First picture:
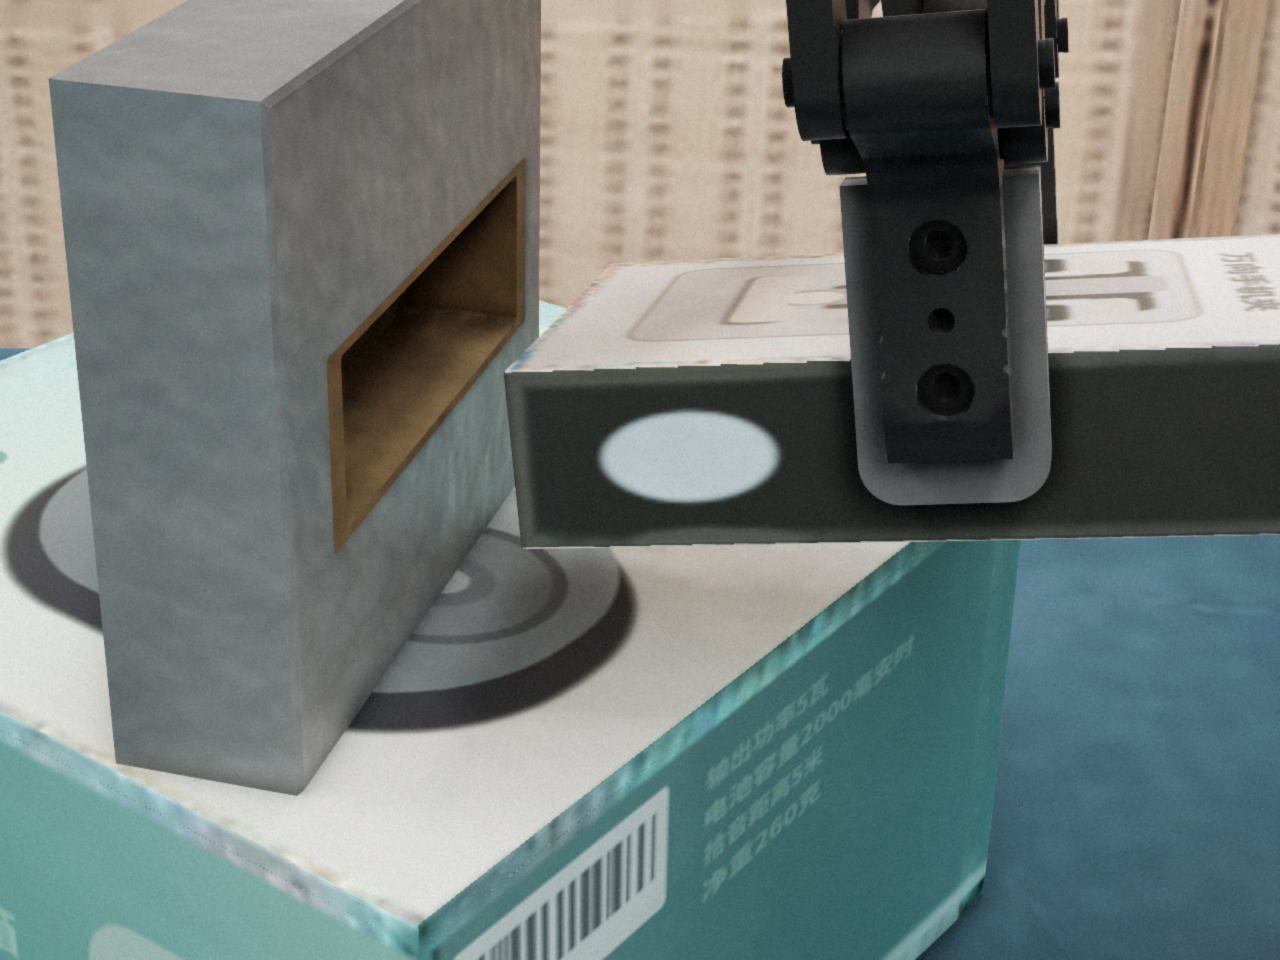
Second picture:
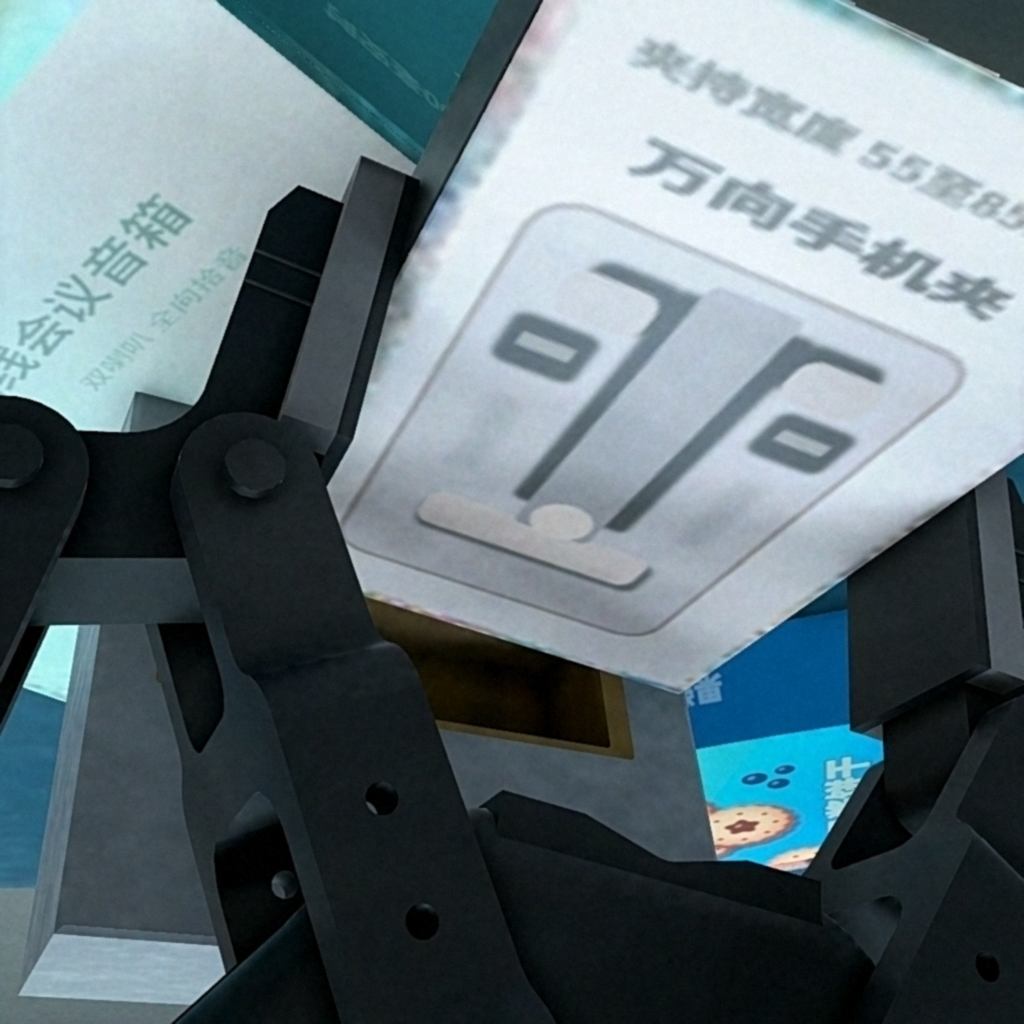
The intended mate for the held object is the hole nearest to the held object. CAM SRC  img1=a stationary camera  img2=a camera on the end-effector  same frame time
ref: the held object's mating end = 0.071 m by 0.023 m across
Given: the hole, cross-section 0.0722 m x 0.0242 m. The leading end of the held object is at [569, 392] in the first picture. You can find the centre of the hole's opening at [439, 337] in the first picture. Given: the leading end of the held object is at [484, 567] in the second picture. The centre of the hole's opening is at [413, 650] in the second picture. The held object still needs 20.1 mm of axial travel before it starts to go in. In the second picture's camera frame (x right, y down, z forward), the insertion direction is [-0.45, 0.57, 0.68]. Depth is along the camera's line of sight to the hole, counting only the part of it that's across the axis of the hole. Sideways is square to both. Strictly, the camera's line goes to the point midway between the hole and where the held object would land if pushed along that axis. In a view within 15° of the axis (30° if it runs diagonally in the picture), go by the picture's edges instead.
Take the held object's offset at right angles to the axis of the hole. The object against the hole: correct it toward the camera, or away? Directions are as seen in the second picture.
toward the camera
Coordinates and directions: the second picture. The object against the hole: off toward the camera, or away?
away
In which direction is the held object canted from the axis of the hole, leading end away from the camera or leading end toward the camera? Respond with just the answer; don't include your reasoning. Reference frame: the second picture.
Away
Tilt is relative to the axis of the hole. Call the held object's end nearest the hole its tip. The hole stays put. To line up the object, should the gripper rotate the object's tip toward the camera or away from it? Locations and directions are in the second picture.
Rotate the tip 9.8° toward the camera.
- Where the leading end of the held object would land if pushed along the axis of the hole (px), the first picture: [431, 373]
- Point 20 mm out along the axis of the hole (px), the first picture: [576, 354]
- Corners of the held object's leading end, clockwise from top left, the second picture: [283, 435], [687, 572], [680, 696], [244, 561]
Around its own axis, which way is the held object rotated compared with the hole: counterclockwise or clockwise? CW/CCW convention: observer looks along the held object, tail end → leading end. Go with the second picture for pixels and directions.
Clockwise
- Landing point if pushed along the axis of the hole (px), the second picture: [431, 632]
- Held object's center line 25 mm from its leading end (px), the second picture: [547, 488]
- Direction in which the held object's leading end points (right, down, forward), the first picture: [-0.98, 0.03, 0.19]
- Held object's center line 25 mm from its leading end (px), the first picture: [748, 385]
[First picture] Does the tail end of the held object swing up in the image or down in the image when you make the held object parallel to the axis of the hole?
Down
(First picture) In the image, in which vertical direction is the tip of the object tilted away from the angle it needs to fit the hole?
Down
